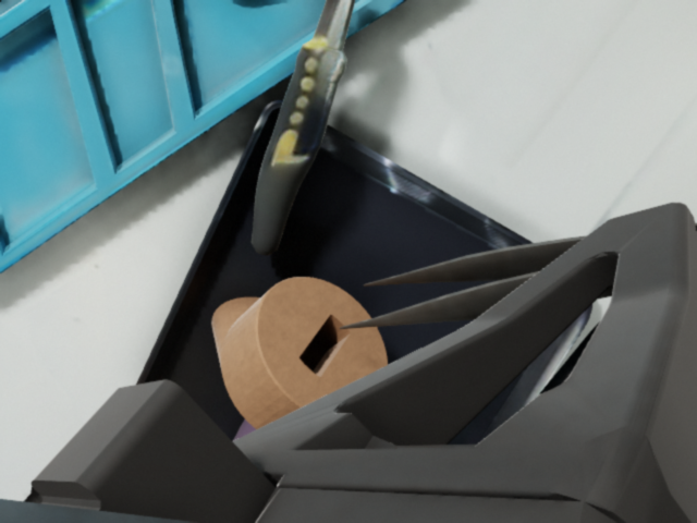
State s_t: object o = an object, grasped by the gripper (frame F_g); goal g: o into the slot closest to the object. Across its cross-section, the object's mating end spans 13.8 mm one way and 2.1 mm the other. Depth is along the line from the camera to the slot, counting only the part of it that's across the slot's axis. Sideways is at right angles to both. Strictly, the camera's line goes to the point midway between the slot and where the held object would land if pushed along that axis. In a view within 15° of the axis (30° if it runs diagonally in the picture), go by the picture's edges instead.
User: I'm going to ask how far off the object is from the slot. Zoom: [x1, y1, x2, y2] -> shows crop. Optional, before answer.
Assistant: [220, 160, 520, 460]
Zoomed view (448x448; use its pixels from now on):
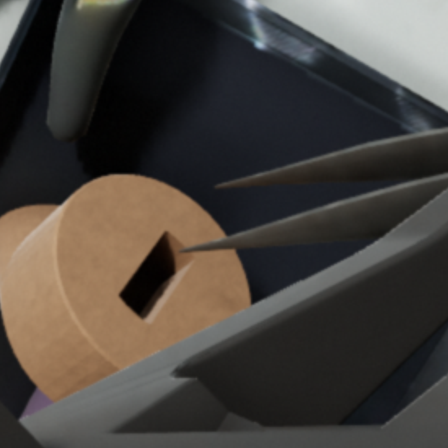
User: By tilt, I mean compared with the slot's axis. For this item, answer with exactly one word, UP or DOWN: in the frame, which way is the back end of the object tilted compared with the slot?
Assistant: DOWN
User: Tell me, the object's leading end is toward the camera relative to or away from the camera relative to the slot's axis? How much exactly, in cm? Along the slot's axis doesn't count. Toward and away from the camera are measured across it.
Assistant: Away, 0.43 cm
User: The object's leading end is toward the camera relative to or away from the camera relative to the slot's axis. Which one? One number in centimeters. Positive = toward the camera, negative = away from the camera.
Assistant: -0.43
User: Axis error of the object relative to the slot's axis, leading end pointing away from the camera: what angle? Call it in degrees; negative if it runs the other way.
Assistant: 15
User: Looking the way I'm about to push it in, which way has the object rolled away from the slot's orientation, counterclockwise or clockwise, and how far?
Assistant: Counterclockwise, 12°.
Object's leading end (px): [197, 218]
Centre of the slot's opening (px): [158, 276]
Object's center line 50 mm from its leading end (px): [411, 183]
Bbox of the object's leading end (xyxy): [177, 184, 217, 253]
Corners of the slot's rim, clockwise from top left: [166, 229], [196, 257], [149, 326], [117, 296]
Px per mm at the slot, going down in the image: 5.9
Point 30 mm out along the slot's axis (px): [264, 193]
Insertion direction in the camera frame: [-0.56, 0.49, 0.67]
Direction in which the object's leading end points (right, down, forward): [-0.57, 0.14, 0.81]
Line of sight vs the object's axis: 35°
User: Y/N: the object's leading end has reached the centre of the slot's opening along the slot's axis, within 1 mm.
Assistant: No
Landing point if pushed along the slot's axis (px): [160, 248]
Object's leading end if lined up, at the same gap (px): [196, 246]
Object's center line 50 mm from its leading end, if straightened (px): [400, 56]
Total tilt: 22°
